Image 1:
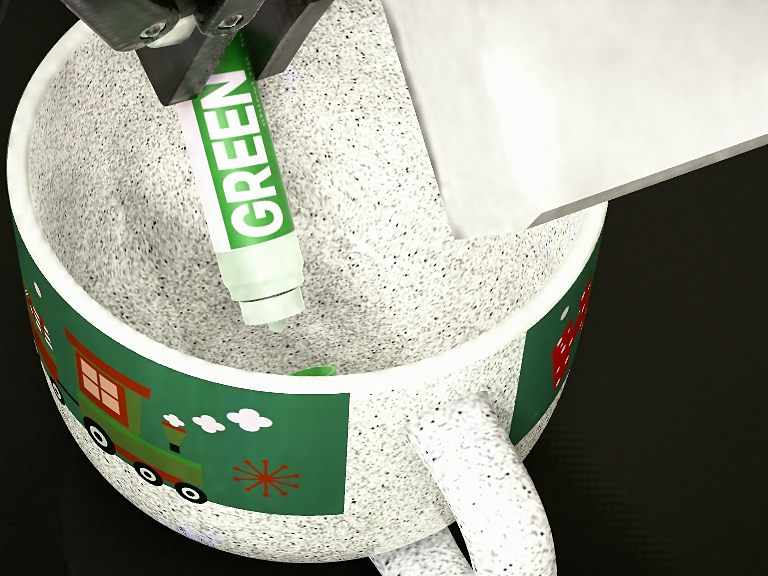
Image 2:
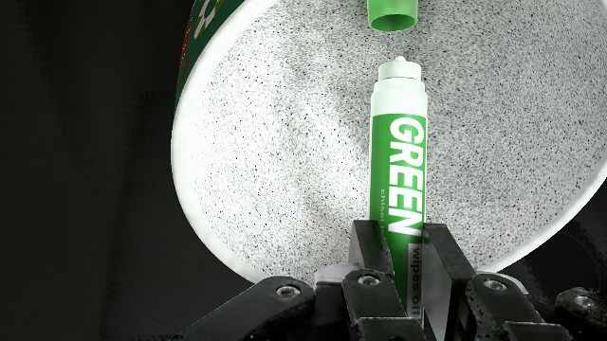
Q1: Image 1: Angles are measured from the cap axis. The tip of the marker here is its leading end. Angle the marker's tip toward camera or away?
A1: away
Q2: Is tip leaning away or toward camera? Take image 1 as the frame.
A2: toward
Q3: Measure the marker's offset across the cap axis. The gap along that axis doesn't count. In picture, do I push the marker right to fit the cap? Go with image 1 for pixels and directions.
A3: Yes
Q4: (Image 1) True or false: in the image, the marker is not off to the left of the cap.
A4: False
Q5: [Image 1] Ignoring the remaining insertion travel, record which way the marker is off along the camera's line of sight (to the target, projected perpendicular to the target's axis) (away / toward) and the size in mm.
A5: Toward, 1 mm
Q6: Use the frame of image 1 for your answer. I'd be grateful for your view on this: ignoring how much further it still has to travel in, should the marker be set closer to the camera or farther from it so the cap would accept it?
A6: farther
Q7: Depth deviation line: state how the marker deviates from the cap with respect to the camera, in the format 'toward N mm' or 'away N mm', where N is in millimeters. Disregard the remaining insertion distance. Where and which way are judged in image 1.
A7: toward 1 mm
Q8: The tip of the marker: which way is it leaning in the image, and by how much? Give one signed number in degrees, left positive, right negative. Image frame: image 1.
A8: 3°
